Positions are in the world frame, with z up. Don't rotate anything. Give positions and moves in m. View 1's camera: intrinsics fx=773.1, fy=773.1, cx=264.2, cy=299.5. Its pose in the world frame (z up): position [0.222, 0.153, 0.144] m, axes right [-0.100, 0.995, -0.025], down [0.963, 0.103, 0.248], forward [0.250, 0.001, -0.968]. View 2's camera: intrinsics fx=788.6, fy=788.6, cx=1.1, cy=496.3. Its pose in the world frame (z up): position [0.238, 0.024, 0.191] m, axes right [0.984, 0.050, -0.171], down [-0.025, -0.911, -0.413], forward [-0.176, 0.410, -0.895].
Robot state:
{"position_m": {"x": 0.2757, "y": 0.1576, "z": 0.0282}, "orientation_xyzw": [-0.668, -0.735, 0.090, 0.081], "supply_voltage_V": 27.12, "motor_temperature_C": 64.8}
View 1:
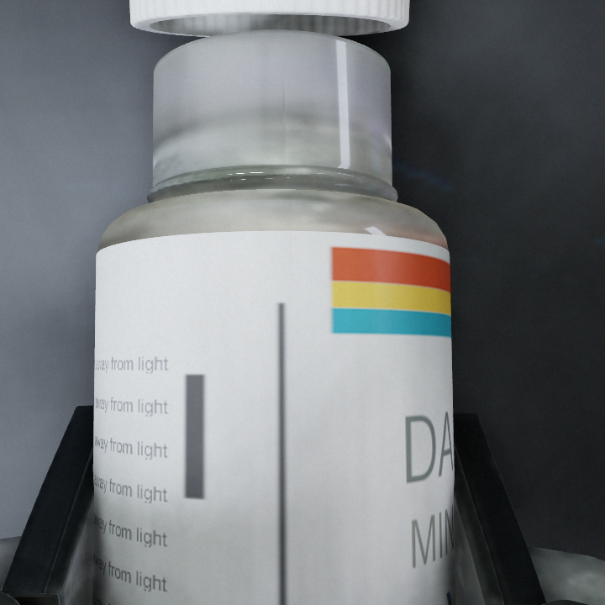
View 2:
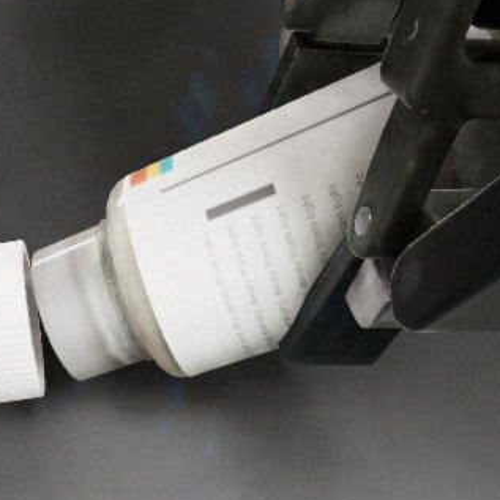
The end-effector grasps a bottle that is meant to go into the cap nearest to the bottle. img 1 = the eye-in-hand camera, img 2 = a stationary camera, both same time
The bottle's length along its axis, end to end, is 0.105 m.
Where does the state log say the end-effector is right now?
{"x": 0.2757, "y": 0.1576, "z": 0.0282}
